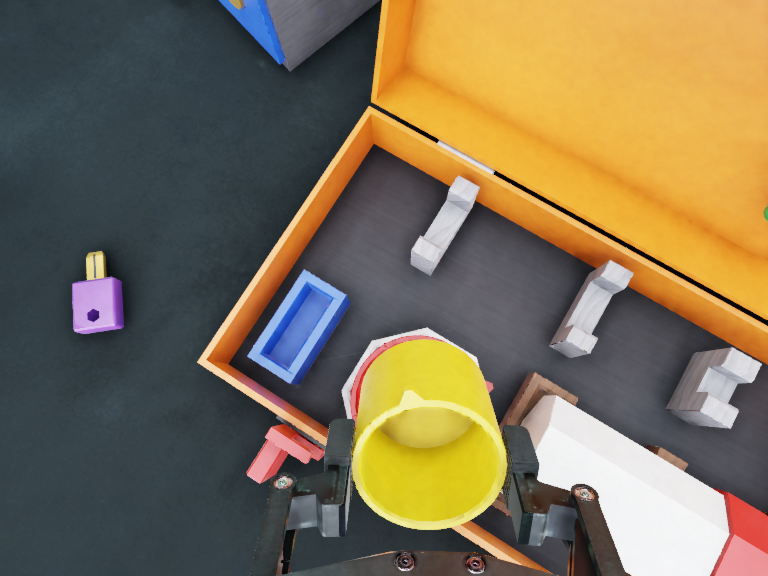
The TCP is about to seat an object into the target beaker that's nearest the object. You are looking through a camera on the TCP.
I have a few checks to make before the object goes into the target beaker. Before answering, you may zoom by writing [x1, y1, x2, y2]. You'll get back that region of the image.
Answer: [300, 280, 540, 520]
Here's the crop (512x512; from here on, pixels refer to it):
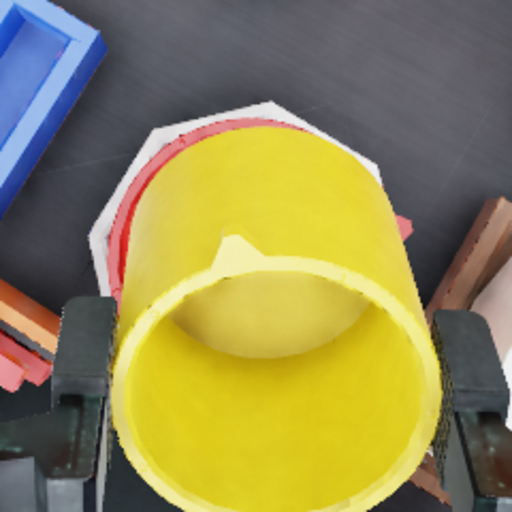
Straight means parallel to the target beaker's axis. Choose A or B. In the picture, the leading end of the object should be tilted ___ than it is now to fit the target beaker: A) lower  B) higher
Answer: A
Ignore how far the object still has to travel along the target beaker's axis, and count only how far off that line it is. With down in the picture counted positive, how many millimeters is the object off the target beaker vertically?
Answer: -3 mm
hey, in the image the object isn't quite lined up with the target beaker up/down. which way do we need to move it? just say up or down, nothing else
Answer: down
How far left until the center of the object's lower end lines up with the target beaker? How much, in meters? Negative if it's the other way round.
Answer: 0.002
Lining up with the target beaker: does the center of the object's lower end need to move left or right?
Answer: Left
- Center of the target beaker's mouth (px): [251, 261]
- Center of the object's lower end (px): [263, 247]
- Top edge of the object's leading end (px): [264, 125]
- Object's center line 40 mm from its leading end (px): [274, 389]
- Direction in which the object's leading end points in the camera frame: [0.03, -0.33, 0.94]
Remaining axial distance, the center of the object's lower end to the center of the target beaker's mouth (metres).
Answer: Unclear from nearly end-on: about 0.000 to 0.022 m. A side view would help.
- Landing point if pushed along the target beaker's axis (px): [259, 247]
